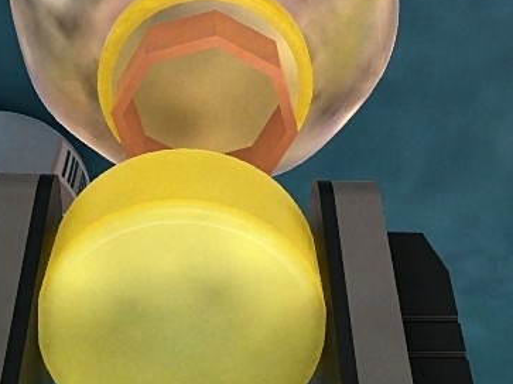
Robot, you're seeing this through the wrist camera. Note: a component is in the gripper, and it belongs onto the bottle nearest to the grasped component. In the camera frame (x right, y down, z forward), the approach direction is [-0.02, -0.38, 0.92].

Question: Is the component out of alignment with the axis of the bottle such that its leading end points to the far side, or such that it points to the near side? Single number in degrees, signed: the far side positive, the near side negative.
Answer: 1

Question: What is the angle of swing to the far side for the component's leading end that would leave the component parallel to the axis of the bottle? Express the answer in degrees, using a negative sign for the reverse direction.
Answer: -1

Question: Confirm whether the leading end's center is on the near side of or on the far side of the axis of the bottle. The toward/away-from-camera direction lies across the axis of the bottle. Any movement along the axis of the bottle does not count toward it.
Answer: far side

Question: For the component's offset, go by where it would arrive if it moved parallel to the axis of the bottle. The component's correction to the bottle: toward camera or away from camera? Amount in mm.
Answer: Toward camera, 8 mm.

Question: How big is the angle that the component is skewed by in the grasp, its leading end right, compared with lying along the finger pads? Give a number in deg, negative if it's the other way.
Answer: 1

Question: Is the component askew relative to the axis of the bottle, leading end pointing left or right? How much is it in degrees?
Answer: right, 1°

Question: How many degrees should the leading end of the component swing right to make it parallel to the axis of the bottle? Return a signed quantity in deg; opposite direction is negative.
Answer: -1

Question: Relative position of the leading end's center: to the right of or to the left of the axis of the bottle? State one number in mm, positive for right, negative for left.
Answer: -2
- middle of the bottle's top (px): (205, 123)
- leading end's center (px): (185, 261)
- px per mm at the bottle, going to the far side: 7.0
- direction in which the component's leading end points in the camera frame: [-0.01, -0.37, 0.93]
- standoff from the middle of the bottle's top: 20 mm
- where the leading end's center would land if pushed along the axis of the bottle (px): (188, 176)
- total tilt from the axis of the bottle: 1°
